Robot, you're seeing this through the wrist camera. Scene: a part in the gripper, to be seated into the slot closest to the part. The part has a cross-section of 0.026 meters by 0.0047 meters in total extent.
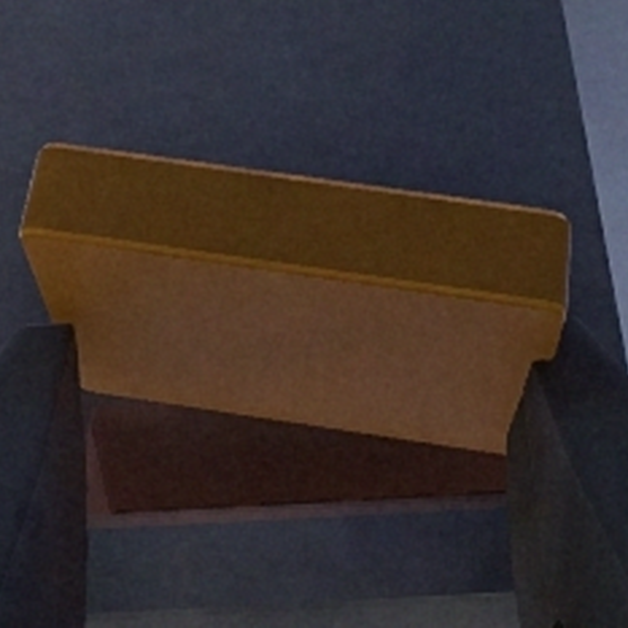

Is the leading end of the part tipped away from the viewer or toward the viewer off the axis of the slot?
Away
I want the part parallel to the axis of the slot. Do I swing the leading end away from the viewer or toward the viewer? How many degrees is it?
Toward, 11°
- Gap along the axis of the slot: 13.6 mm
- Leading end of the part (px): (303, 382)
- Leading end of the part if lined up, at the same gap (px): (302, 343)
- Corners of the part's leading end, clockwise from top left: (92, 309), (532, 373), (526, 459), (76, 390)
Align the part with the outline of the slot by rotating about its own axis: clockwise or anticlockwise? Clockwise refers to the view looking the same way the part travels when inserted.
Anticlockwise
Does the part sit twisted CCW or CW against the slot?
It sits twisted 11° CW.
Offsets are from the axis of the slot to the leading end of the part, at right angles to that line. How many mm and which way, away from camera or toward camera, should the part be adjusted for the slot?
2.4 mm away from the camera.
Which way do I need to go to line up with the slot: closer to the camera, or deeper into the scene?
Deeper into the scene.
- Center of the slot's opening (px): (308, 448)
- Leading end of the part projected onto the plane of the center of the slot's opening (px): (310, 486)
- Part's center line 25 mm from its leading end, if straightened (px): (289, 139)
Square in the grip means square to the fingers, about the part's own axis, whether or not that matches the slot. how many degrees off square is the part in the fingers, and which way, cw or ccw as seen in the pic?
10° cw
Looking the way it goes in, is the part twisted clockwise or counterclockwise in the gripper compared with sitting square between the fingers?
It's twisted clockwise in the gripper.
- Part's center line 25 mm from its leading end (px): (294, 229)
